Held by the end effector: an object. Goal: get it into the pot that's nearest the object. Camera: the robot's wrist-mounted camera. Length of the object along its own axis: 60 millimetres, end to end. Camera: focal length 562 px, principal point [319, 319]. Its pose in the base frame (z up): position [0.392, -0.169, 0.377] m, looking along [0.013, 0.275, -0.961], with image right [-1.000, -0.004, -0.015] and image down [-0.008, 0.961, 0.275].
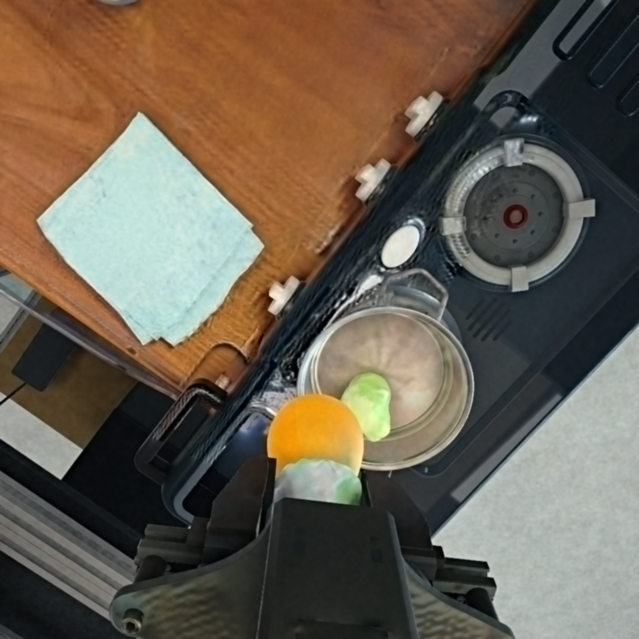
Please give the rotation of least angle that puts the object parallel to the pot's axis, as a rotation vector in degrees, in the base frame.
[1, 1, 0]

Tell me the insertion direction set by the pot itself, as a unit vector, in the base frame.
[0.00, 0.00, -1.00]

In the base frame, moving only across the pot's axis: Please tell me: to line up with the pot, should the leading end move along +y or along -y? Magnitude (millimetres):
15 mm +y

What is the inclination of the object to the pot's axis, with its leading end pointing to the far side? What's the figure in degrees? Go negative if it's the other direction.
-1

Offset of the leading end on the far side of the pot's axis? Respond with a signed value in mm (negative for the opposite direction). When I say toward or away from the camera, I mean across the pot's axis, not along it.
-20

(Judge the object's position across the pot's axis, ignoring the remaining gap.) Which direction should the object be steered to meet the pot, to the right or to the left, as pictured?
It should be steered to the right.

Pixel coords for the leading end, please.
[315, 432]

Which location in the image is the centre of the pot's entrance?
[385, 392]

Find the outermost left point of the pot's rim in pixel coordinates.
[301, 400]

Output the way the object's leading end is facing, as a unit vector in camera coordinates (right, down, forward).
[-0.01, -0.29, 0.96]

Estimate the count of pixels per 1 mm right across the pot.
1.8

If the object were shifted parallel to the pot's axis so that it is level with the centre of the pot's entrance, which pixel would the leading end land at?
[318, 365]
